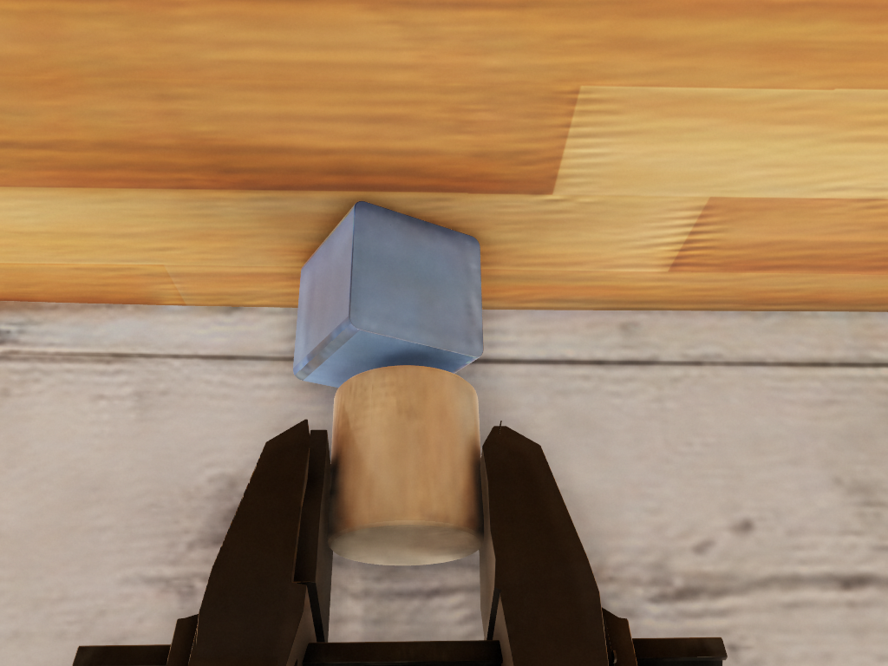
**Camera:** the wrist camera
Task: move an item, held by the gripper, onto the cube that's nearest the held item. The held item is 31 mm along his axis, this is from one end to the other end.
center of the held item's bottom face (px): [406, 396]
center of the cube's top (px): [385, 369]
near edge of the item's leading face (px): [407, 362]
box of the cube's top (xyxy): [292, 327, 483, 403]
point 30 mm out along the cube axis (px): [381, 514]
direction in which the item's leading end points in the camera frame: [-0.02, -0.86, 0.50]
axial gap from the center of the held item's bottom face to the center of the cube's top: 6.3 mm
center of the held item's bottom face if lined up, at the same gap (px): [385, 398]
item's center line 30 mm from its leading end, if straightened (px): [404, 547]
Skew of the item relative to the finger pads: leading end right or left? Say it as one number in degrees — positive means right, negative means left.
-0.3
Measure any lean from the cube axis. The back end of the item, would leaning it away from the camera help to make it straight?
Yes
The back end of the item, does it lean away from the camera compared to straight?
No
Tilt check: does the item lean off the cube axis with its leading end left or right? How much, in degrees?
left, 0.7°
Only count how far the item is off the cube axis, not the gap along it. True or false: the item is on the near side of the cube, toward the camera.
True
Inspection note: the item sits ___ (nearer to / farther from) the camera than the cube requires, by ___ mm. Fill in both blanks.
Nearer to, 1.3 mm
